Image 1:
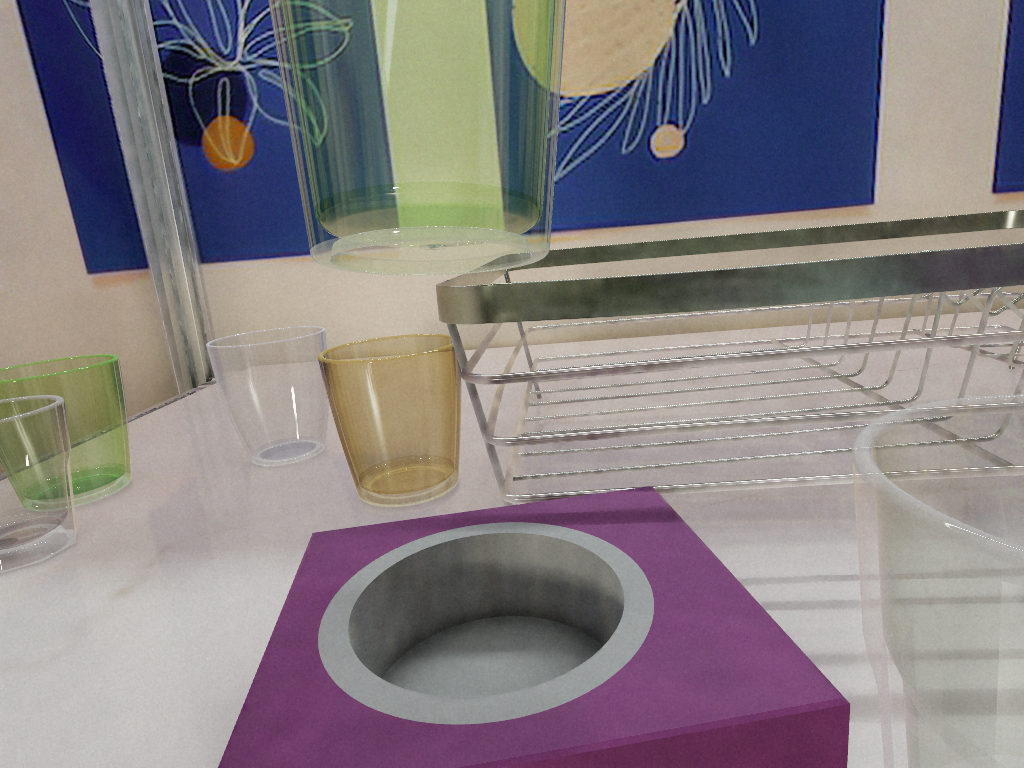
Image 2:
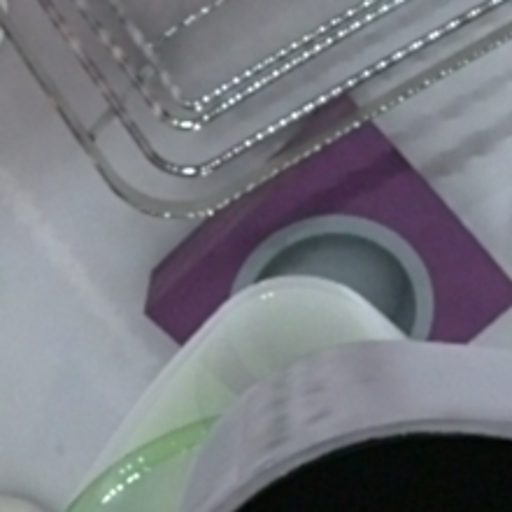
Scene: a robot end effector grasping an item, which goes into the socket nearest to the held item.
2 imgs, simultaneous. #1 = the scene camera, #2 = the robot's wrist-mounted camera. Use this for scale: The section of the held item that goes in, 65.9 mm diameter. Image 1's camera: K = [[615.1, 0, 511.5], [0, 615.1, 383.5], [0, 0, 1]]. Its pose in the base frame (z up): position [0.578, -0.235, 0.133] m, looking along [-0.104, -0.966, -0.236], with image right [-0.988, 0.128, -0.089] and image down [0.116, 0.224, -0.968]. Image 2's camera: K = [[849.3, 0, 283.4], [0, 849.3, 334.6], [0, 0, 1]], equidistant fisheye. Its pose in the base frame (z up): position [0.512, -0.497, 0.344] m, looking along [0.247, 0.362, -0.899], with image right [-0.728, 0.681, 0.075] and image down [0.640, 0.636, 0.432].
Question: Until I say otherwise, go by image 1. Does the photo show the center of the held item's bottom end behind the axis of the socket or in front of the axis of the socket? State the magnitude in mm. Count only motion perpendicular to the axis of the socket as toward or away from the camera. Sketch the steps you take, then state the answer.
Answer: Image 1: leading end at (433, 260), socket at (486, 597)
Image 2: leading end at (297, 376), socket at (332, 314)
Let g be the gap along the axis, d the offset away from image 1's camera, and s the offset to the right in image 1
s ≈ -3.7 mm
In image 1 it looks 83.4 mm out along the axis: 0.84 g + 0.54 d + 0.01 s = 83.4
In image 2 it looks 14.2 mm out along the axis: 0.43 g - 0.82 d - 0.39 s = 14.2
Solving: g = 81.8 mm, d = 27.3 mm
So: 27.3 mm behind
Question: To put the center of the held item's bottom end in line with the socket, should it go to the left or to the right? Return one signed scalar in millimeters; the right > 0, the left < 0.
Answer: +3.7
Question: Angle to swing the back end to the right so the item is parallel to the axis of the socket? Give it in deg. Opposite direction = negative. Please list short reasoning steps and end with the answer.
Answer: Leading end at (433, 260)
50 mm back along its center line: (423, 62)
If it were straight, that would be at (408, 48)
The difference has a component of 13.3 px to the right
At about 4.08 px/mm, that's 13.3 / 4.08 = 3.3 mm
Its back end leans asin(3.3 / 50) = 4° that way, so its leading end points to the left
So: -4
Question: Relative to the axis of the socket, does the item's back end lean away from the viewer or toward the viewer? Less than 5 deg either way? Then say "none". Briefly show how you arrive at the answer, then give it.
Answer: If it were straight, the item would be seen about 88° from end-on
It's seen about 99° from end-on
Its back end leans 99 - 88 = 11° away from the viewer, so its leading end points toward the viewer
So: away
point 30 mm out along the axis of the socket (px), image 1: (474, 484)
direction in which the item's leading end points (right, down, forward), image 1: [0.04, 1.00, 0.05]
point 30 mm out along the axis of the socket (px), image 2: (342, 348)
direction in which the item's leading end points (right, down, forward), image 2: [0.00, -0.26, 0.96]
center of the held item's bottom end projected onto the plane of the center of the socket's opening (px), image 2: (277, 273)
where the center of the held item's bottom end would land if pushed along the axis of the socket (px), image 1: (466, 546)
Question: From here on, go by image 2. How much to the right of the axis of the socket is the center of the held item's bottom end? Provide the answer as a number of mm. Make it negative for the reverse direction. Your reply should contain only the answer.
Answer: -16.4
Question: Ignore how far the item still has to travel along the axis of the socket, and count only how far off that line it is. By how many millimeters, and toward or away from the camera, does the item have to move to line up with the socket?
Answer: 22.0 mm away from the camera.
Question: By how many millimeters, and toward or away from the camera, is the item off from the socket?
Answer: 22.0 mm toward the camera.
